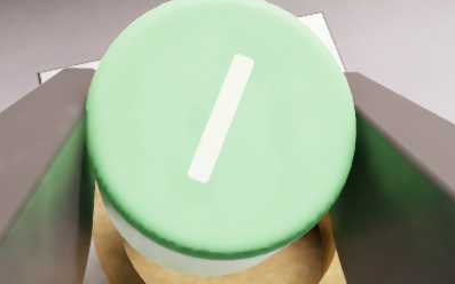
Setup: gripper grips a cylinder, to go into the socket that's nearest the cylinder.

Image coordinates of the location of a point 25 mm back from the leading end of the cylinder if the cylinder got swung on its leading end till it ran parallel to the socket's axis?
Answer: (214, 76)

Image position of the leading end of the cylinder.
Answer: (204, 165)

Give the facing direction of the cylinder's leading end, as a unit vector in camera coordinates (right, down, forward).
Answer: [-0.02, 0.34, 0.94]

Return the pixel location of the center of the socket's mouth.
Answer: (229, 208)

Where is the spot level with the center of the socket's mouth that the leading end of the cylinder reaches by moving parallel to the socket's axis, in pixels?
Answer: (199, 206)

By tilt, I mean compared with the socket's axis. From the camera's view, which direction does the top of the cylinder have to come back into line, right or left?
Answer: Left

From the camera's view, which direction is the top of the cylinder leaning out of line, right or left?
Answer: Right

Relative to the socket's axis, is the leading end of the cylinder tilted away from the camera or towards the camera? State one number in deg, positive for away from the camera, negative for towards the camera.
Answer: 12

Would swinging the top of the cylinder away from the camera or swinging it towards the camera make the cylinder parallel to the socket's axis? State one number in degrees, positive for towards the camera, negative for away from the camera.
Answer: -12

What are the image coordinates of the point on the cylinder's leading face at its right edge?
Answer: (310, 184)

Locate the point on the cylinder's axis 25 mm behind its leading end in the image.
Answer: (219, 124)
